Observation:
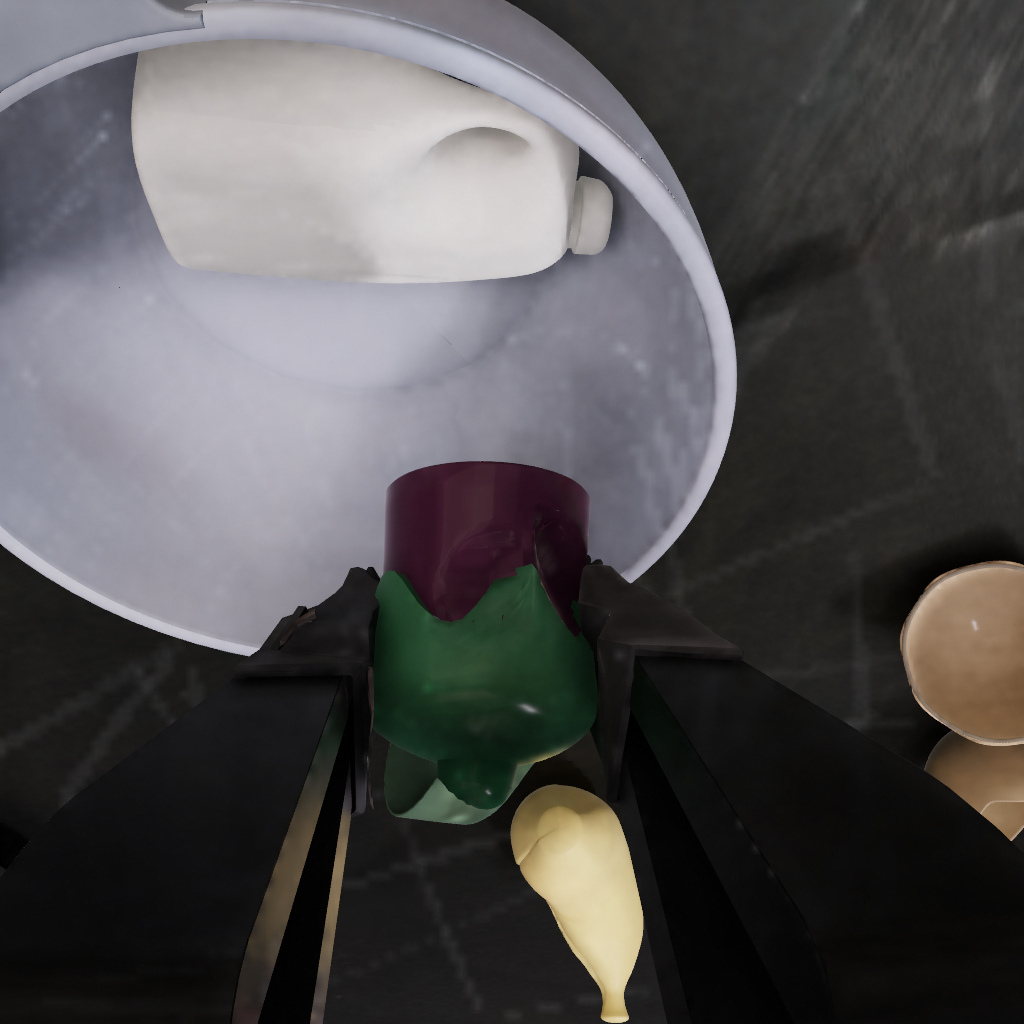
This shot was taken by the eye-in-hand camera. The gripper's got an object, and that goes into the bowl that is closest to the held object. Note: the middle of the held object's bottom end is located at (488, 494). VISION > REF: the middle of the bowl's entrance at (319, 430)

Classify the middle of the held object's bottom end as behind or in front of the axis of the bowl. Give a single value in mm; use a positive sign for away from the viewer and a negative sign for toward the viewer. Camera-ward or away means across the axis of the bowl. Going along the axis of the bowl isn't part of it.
-6.5
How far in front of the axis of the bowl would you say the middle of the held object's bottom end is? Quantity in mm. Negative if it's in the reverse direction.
6.5
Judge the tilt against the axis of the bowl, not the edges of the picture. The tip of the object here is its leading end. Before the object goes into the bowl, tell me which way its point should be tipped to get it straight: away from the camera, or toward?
Away
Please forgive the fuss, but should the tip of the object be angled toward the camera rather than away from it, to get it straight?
No
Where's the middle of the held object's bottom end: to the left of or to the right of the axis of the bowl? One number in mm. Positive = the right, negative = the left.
24.0
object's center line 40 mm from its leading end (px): (478, 803)
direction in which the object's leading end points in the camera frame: [0.02, -0.94, 0.33]
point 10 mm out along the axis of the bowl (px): (312, 479)
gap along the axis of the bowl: 16.8 mm
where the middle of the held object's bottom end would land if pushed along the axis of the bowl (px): (487, 409)
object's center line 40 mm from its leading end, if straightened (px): (490, 761)
